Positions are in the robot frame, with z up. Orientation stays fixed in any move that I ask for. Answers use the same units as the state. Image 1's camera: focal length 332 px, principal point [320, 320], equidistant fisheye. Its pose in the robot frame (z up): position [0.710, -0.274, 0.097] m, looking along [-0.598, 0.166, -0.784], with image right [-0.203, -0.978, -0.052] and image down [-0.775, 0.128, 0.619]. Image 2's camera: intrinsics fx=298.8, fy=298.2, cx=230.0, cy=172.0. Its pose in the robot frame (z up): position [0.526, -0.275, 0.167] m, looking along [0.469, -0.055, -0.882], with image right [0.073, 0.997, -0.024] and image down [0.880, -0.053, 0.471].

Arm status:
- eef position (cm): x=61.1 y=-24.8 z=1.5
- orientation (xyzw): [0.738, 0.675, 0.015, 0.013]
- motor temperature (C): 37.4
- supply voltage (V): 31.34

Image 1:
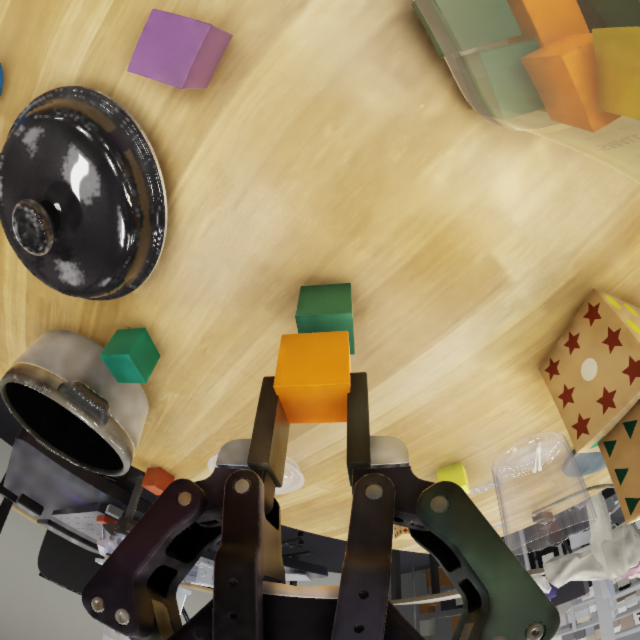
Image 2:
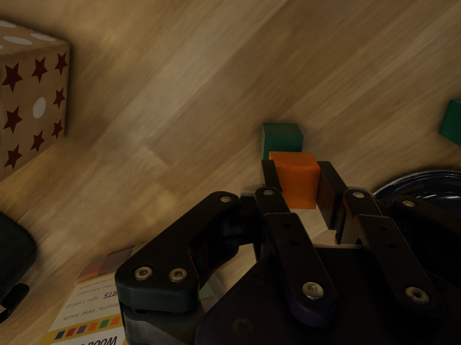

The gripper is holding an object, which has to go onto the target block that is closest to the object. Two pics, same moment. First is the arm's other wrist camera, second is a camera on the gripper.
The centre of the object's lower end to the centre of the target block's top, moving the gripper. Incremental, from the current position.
x=-0.5 y=-0.2 z=-1.6
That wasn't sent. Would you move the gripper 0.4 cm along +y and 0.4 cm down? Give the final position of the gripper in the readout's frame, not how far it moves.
x=61.1 y=-24.4 z=1.1
